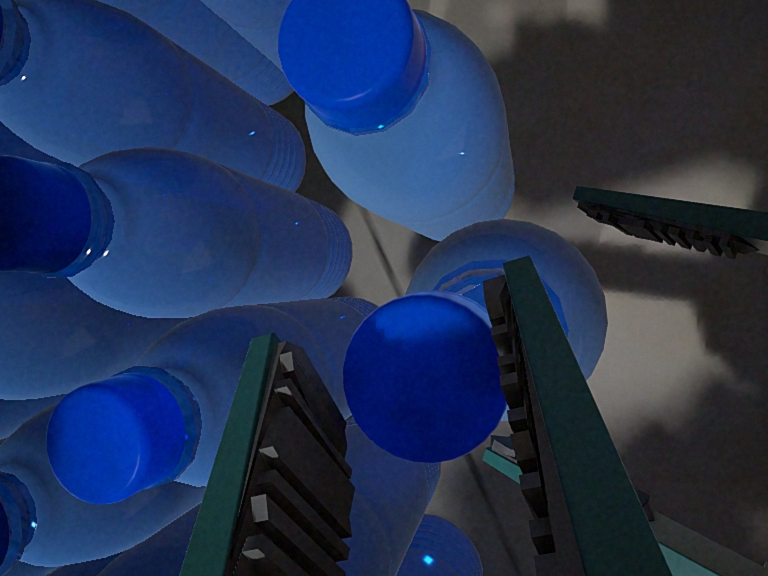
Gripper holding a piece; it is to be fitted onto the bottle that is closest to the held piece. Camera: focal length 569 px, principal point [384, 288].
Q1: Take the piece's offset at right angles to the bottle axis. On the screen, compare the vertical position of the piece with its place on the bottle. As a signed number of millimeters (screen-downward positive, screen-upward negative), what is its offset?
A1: +5.4 mm
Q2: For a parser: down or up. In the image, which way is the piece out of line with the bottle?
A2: down
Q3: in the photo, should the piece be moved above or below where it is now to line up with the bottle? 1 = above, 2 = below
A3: 1
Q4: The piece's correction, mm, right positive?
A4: 9.2 mm
